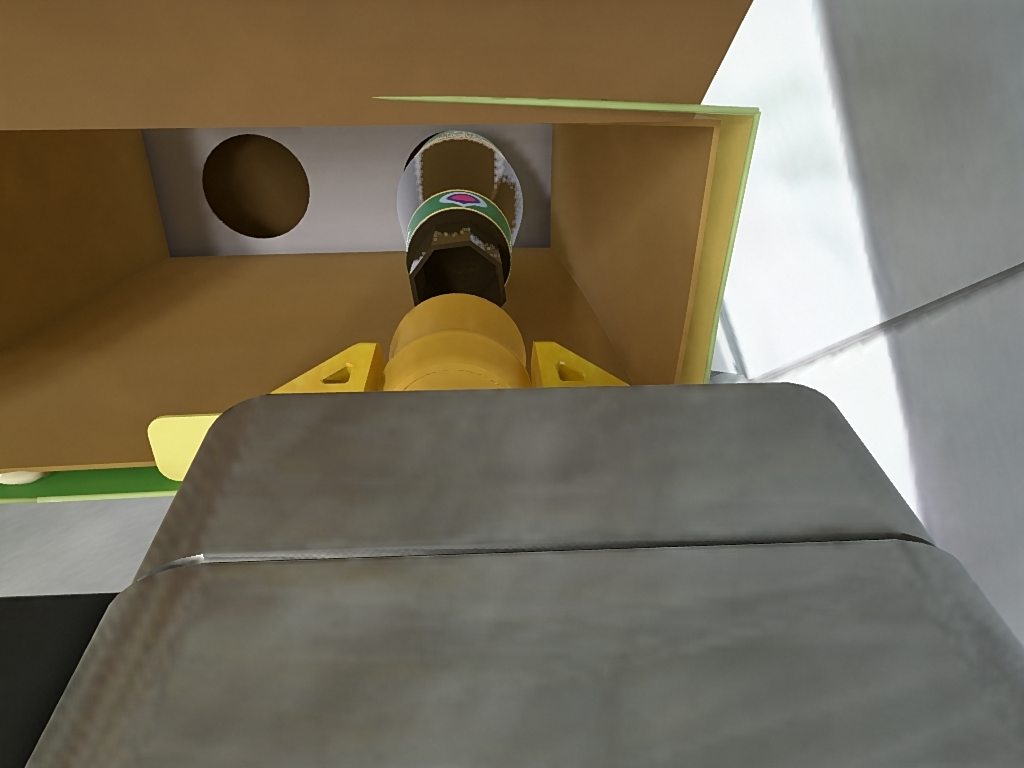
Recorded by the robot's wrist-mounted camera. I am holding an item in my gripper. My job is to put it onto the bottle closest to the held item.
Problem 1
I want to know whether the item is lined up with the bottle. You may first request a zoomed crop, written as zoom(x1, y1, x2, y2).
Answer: zoom(340, 180, 610, 450)
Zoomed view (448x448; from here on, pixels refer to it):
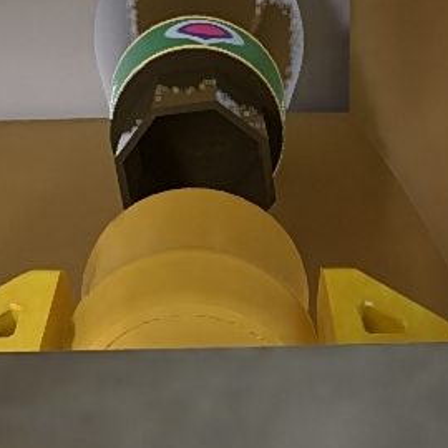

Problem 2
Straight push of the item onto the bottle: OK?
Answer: No. Tilt the item's tail end 3° to the near side, pivoting on its leading end. Shift the item 10.0 mm to the near side. Then push it straight on.

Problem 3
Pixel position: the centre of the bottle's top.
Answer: [196, 180]

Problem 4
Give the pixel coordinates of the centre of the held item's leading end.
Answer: [196, 292]

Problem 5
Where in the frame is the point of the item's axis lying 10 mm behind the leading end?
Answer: [194, 322]

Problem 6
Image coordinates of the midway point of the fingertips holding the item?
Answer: [191, 286]

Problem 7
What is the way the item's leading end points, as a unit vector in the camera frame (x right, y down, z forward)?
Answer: [-0.05, -0.47, 0.88]

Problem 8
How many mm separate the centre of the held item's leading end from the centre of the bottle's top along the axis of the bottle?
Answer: 26.1 mm

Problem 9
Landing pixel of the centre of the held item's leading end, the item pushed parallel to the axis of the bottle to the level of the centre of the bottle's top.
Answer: [197, 235]
